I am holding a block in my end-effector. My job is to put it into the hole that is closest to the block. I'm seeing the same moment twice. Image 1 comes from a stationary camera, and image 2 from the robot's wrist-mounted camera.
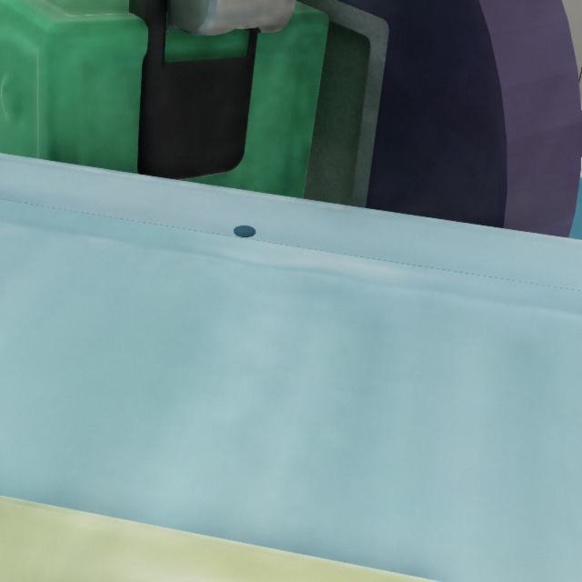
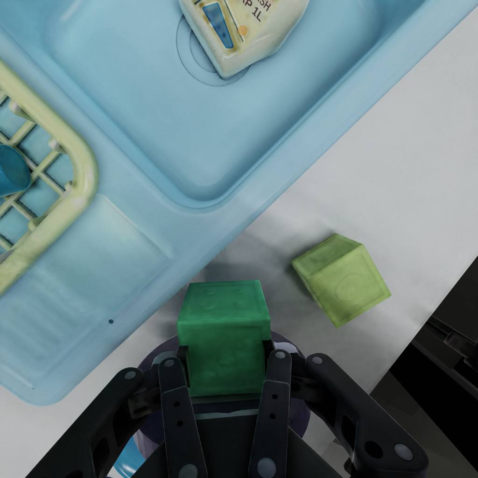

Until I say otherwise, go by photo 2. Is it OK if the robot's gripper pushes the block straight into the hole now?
Not yet. Tilt the block's back end 4° away from the camera, pivoting on its leading end. Shift the block 5 mm left and 4 mm away from the camera. Then guide it straight in.
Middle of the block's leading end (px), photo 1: (235, 108)
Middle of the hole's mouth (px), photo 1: (267, 130)
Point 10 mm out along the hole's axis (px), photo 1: (228, 139)
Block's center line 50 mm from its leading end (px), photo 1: (8, 134)
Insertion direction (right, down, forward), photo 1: [0.79, -0.27, 0.55]
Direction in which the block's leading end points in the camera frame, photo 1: [0.79, -0.21, 0.57]
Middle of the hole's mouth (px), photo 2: (221, 366)
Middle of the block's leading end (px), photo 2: (228, 364)
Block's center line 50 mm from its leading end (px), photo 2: (225, 302)
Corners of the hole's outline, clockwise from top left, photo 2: (188, 346), (255, 342), (263, 393), (175, 400)
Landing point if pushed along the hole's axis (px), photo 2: (228, 370)
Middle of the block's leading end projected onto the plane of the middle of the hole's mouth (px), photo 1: (253, 104)
